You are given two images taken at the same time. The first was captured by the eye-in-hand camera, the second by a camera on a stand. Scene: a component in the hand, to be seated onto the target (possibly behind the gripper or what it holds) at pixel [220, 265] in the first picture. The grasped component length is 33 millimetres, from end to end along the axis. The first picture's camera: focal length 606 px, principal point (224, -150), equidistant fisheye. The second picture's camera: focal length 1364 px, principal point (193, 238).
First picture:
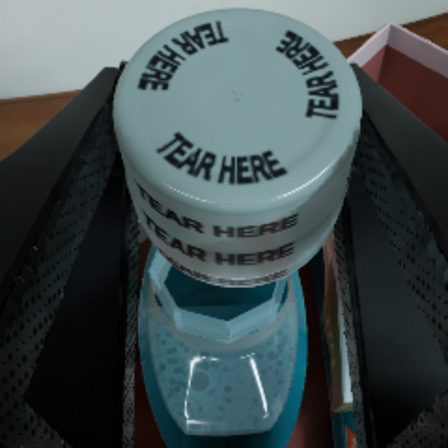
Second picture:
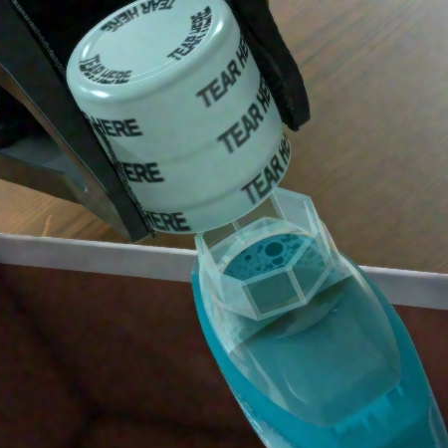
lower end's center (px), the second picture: (212, 178)
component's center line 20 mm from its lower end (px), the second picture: (172, 95)
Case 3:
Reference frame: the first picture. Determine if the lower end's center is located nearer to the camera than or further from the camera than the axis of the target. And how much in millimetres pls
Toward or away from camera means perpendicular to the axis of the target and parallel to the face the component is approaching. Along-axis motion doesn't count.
further, 3 mm
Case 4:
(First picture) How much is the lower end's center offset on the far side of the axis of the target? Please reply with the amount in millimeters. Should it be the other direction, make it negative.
+3
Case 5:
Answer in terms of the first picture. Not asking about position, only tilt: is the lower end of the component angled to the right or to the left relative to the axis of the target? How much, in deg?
right, 1°
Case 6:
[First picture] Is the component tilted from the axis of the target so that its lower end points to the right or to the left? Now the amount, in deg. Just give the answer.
right, 1°
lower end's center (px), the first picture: (238, 200)
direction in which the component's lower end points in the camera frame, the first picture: [0.02, 0.84, 0.55]
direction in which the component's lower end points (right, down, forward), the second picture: [0.36, 0.71, 0.60]
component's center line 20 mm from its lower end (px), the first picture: (237, 143)
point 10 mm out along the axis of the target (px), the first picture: (219, 244)
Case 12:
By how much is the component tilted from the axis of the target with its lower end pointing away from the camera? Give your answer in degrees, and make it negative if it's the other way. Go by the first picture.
+6
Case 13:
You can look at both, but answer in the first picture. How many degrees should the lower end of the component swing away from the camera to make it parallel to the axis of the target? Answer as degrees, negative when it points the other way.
-6
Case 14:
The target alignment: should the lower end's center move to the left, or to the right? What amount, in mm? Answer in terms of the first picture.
left, 3 mm
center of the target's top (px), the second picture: (255, 234)
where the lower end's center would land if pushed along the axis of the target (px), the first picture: (237, 251)
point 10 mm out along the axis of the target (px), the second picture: (239, 200)
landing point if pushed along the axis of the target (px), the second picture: (247, 251)
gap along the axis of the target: 21 mm
